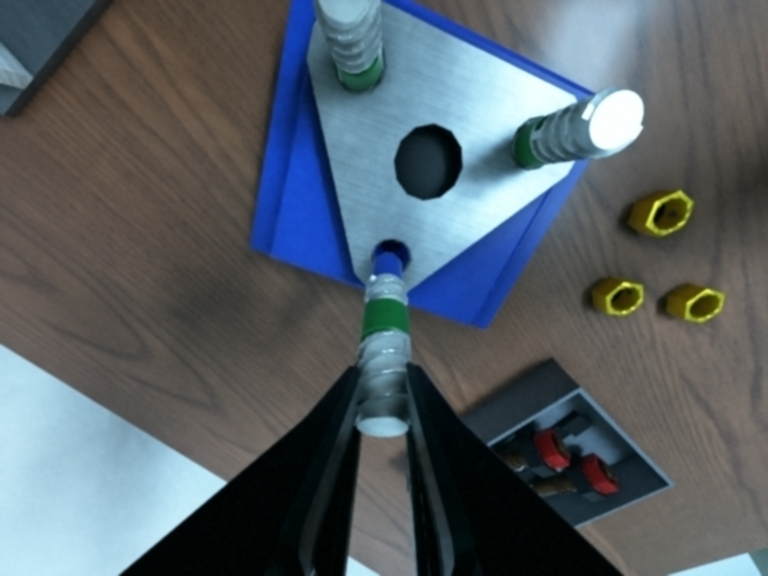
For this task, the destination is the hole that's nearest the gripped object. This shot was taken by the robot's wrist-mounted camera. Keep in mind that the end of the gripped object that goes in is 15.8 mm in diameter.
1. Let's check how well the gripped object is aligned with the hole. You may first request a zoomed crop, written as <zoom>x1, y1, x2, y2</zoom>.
<zoom>330, 210, 470, 350</zoom>
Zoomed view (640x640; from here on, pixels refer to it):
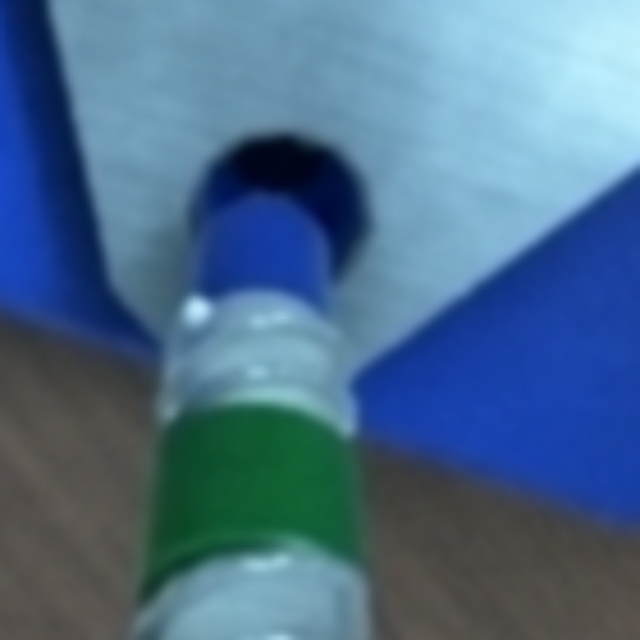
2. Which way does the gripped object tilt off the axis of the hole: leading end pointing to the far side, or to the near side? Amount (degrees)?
Near side, 19°
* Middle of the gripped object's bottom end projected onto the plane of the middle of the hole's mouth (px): (261, 226)
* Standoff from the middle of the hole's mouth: 5.7 mm
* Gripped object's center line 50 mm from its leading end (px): (252, 565)
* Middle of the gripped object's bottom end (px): (261, 238)
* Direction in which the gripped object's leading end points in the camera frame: [0.03, -0.66, 0.75]
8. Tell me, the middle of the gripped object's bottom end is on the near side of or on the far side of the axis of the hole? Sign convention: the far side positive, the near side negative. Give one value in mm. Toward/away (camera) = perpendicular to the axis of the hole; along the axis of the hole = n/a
0.9
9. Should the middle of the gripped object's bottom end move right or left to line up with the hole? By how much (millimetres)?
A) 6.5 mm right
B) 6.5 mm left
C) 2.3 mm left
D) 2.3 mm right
D
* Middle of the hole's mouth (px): (280, 219)
